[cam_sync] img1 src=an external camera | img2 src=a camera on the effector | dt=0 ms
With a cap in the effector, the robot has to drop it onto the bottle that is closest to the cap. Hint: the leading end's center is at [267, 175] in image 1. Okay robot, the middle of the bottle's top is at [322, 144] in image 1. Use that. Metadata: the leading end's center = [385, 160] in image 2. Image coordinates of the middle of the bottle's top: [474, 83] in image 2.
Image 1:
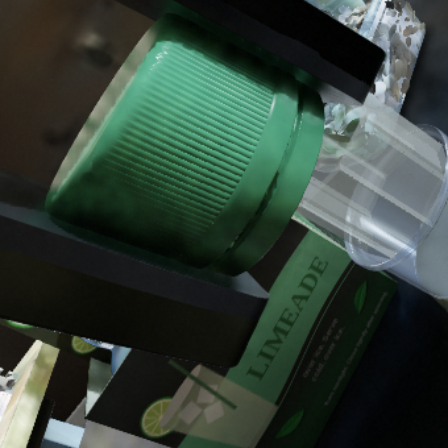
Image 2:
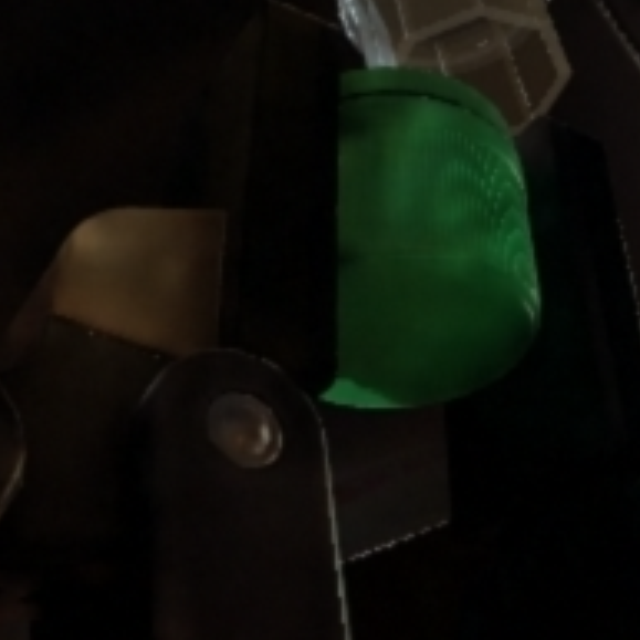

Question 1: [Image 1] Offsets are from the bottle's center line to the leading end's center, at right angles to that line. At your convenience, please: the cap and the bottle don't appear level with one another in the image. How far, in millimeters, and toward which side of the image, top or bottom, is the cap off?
Toward the bottom, 7.3 mm
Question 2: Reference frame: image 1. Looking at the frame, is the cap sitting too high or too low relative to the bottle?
Too low
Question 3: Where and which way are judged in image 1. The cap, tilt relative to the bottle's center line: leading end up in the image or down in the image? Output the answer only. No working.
Up
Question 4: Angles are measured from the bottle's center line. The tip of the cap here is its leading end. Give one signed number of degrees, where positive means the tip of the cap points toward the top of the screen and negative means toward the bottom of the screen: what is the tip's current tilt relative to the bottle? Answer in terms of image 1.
6
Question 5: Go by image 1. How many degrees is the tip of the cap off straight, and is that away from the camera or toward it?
4°, away from the camera
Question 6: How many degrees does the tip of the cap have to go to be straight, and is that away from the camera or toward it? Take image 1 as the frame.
4°, toward the camera
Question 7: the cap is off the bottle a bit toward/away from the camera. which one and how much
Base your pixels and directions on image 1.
toward, 7.6 mm
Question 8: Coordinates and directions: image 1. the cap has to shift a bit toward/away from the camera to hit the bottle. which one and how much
away, 7.6 mm
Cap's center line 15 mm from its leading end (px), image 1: [157, 126]
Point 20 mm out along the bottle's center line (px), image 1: [208, 71]
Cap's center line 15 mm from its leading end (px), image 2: [391, 284]
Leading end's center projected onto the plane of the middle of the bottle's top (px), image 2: [374, 108]
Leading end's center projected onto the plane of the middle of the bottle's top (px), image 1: [312, 201]
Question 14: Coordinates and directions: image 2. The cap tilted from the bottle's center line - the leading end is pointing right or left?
Right
